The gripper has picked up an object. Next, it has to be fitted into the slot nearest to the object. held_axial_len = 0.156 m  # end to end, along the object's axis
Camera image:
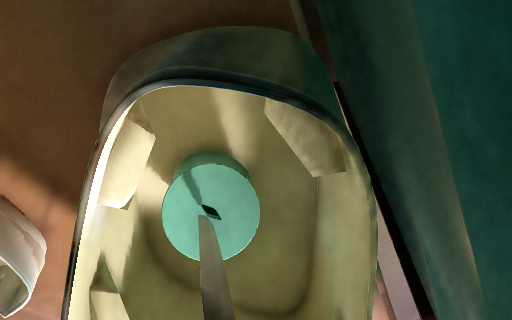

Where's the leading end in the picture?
(205, 217)
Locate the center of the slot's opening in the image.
(211, 212)
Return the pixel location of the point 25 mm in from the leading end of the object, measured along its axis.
(207, 232)
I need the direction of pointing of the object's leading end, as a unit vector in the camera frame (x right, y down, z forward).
[-0.13, -0.13, 0.98]
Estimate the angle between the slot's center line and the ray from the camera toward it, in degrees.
5.9
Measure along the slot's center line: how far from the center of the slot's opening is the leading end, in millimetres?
Unclear when looking along the axis: roughly 0 to 16 mm. A side view would help.
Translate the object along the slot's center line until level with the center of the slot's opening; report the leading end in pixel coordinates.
(205, 217)
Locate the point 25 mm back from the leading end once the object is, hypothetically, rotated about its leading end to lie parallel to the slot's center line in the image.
(207, 224)
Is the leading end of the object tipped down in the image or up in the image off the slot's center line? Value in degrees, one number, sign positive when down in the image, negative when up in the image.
-8.3
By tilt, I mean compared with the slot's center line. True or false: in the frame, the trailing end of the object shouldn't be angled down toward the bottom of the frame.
True
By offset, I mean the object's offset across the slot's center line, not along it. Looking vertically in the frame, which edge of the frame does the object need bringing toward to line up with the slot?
The top edge
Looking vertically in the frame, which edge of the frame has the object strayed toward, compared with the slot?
The bottom edge
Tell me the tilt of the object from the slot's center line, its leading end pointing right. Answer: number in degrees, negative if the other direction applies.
0.5
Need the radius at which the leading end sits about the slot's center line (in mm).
4
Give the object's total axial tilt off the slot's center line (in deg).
8.3
